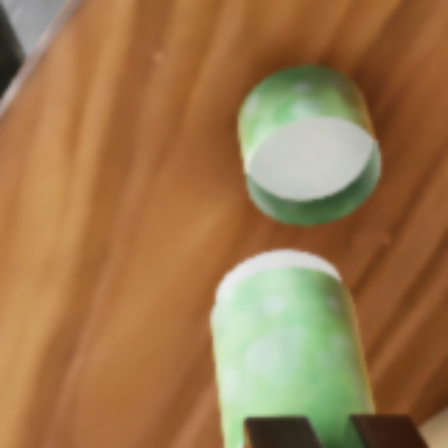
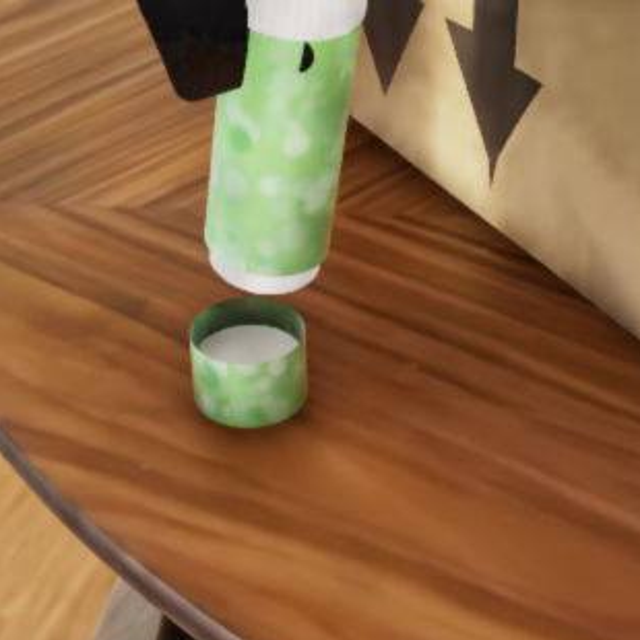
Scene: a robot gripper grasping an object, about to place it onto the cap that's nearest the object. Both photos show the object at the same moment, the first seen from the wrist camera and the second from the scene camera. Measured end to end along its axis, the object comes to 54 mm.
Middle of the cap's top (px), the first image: (309, 152)
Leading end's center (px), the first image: (277, 288)
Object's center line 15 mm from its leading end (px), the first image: (292, 378)
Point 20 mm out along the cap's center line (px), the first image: (329, 243)
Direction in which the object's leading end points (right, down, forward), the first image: [0.00, -0.74, 0.67]
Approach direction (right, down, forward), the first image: [0.02, -0.65, 0.76]
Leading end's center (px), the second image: (263, 266)
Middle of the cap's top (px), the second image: (249, 354)
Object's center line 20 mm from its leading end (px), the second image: (276, 150)
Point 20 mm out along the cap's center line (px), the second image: (243, 249)
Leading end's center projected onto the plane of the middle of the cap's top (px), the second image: (269, 384)
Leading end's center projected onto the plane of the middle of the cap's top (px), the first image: (259, 185)
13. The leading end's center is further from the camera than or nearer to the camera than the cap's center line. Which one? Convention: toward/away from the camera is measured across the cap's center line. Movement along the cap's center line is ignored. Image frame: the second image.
Nearer
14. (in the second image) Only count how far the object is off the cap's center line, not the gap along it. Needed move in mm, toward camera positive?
-7.9 mm
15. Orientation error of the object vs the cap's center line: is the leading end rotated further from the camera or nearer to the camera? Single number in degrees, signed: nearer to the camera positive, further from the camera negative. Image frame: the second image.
-1
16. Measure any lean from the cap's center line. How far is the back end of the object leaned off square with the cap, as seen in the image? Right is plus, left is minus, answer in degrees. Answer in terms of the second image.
7°
